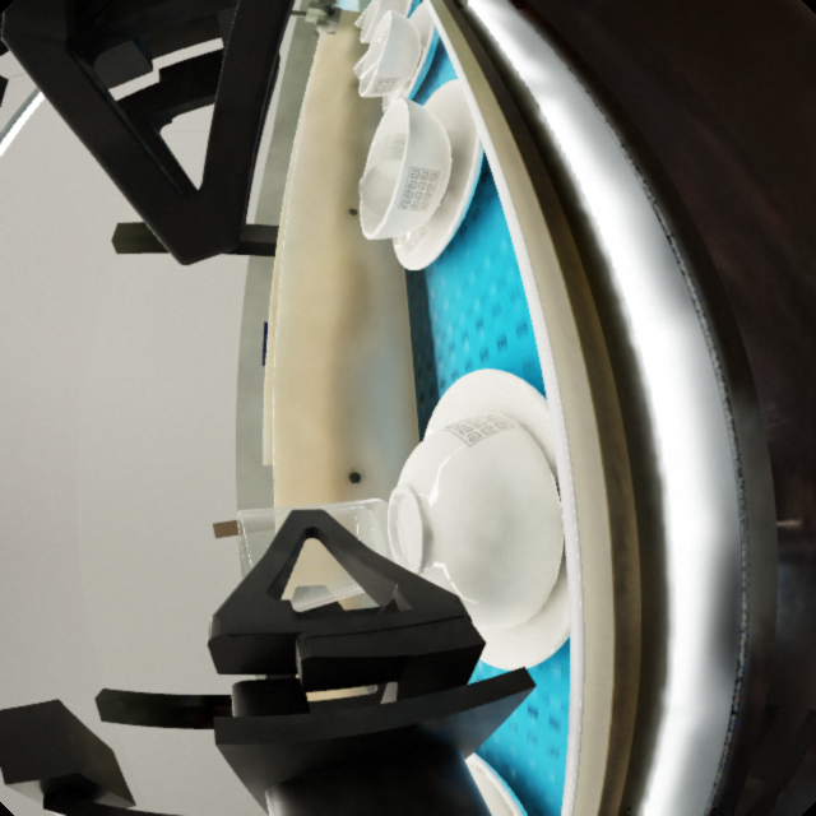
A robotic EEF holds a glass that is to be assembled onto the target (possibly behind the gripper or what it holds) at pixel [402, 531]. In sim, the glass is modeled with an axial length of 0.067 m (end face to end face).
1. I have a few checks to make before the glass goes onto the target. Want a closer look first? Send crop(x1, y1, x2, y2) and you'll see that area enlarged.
crop(200, 400, 470, 670)
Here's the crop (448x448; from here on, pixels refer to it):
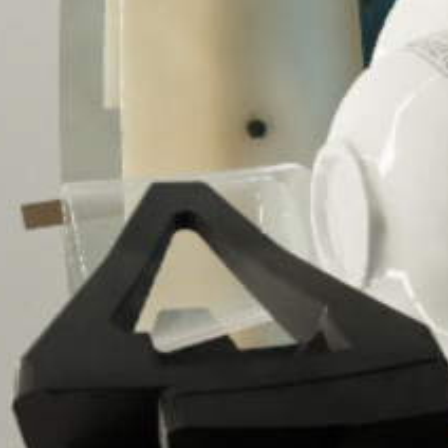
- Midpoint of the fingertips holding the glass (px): [179, 253]
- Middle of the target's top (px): [335, 219]
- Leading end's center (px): [311, 231]
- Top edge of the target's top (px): [326, 140]
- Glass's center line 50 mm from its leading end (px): [140, 266]
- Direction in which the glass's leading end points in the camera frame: [0.86, -0.06, 0.50]
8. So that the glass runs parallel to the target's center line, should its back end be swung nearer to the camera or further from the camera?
Further
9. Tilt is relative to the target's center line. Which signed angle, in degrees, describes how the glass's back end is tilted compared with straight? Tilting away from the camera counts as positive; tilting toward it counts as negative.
-7°
